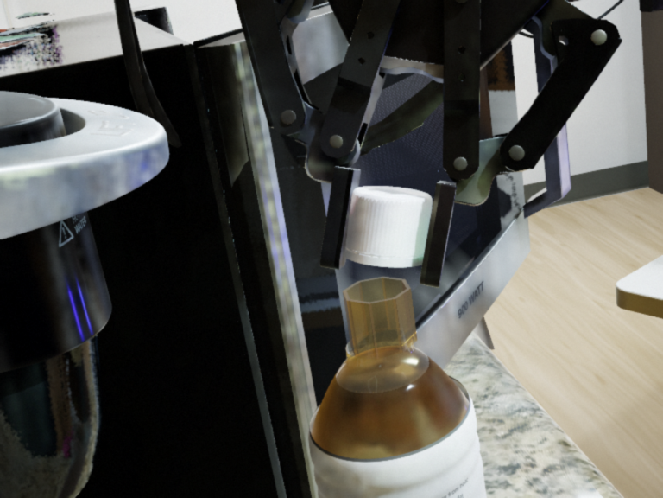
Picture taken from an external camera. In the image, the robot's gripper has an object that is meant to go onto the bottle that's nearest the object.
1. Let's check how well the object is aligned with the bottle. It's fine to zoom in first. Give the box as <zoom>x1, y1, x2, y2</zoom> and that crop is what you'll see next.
<zoom>330, 180, 490, 340</zoom>
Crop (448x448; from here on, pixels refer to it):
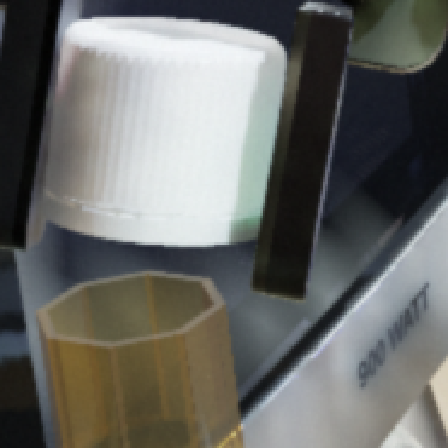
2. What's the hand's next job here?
Tilt the object's back end 12° left and 7° to the near side, pivoting on its lower end. Move the object 5.1 mm left and 2.2 mm to the near side. Then slide it straight on.
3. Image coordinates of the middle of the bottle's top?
[129, 307]
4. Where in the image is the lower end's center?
[155, 219]
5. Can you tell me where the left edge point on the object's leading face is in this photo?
[39, 211]
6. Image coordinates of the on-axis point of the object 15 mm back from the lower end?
[164, 107]
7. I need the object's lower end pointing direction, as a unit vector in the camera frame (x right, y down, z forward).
[-0.07, 0.98, 0.21]
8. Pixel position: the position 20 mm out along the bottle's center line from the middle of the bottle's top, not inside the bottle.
[108, 164]
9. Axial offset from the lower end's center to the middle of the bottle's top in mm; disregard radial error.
10.9 mm
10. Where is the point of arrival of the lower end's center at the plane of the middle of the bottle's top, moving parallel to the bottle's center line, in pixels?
[166, 295]
